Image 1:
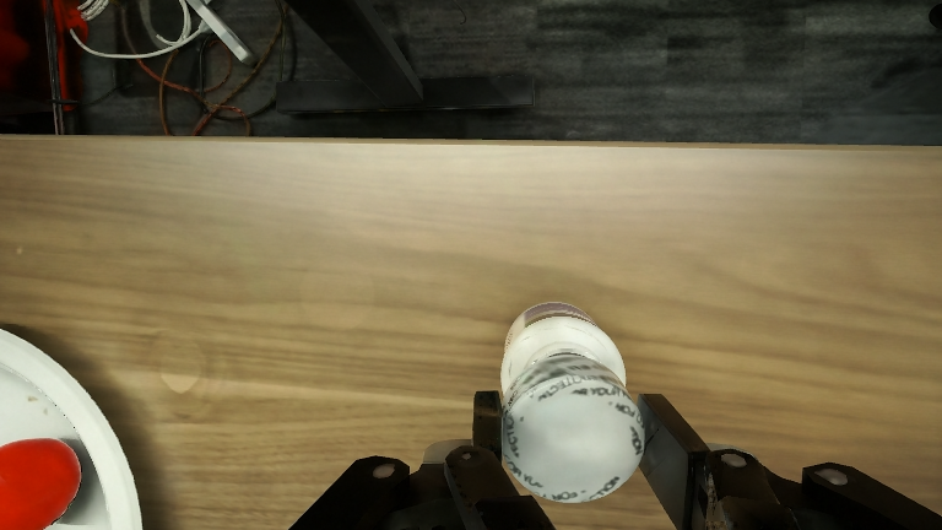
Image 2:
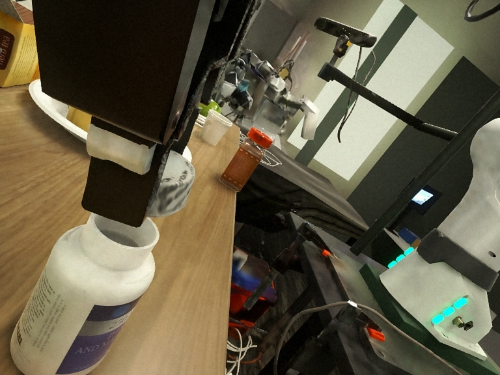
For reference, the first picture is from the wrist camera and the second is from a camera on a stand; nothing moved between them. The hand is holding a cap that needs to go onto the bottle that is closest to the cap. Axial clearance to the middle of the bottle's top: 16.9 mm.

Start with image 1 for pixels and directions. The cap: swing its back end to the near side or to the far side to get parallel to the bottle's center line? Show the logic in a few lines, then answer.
Leading end at [564, 411]
10 mm back along its center line: [570, 429]
If it were straight, that would be at [567, 422]
The difference has a component of 8.1 px to the far side
At about 3.49 px/mm, that's 8.1 / 3.49 = 2.3 mm
Its back end leans asin(2.3 / 10) = 13° that way, so its leading end points to the near side
Final answer: Near side
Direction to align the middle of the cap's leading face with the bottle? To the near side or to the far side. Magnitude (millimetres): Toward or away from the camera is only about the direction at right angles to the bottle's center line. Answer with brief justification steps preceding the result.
Image 1: leading end at [564, 411], bottle at [567, 394]
Image 2: leading end at [142, 193], bottle at [127, 225]
Let g be the gap along the axis, d the offset away from image 1's camera, and s the offset to the right in image 1
s ≈ -2.4 mm
In image 1 it looks 4.8 mm out along the axis: 0.27 g + 0.96 d + 0.02 s = 4.8
In image 2 it looks 15.2 mm out along the axis: 0.83 g - 0.12 d - 0.55 s = 15.2
Solving: g = 16.8 mm, d = 0.3 mm
Final answer: Near side, 0.3 mm
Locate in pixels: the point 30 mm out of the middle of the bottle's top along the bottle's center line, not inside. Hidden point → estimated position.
[576, 422]
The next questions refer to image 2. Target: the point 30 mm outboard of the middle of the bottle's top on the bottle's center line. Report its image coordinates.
[156, 171]
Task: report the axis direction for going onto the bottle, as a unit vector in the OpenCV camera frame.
[-0.54, 0.79, 0.28]
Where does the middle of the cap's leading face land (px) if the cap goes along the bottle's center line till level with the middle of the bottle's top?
[126, 221]
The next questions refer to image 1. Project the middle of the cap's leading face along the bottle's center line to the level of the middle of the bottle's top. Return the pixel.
[560, 396]
